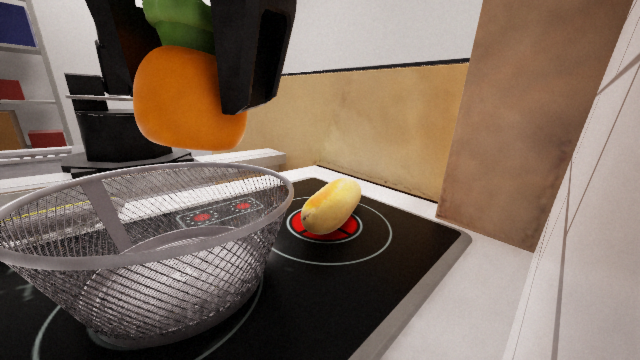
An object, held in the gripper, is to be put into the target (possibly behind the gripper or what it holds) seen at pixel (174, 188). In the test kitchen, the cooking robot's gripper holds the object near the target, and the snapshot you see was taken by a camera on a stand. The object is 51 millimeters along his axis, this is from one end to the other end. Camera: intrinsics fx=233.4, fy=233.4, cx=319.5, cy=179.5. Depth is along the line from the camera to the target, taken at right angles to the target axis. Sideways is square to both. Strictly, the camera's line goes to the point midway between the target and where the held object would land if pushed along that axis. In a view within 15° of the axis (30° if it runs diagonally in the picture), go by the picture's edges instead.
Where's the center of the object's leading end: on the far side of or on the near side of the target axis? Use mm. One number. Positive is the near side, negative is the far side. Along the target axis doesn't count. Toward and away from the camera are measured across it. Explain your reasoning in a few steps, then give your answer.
Leading end at (194, 145), target at (174, 188)
Gap along the axis ≈ 27.1 mm
Pushed straight in, it lands at (201, 204)
Its miss has a component of 19.3 px to the near side
Scale that way ≈ 0.72 px/mm
Offset = 19.3 / 0.72 = 26.8 mm
Answer: 26.8

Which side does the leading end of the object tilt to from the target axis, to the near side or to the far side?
near side

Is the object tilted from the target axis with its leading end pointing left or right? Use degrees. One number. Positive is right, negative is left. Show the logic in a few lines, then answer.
Leading end at (194, 145)
50 mm back along its center line: (200, 13)
If it were straight, that would be at (176, 4)
The difference has a component of 25.4 px right
At about 3.19 px/mm, that's 25.4 / 3.19 = 8.0 mm
Its tail end leans asin(8.0 / 50) = 9° that way, so its leading end points left
Answer: -9
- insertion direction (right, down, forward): [-0.04, 0.95, 0.32]
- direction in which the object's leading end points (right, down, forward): [-0.16, 0.96, 0.21]
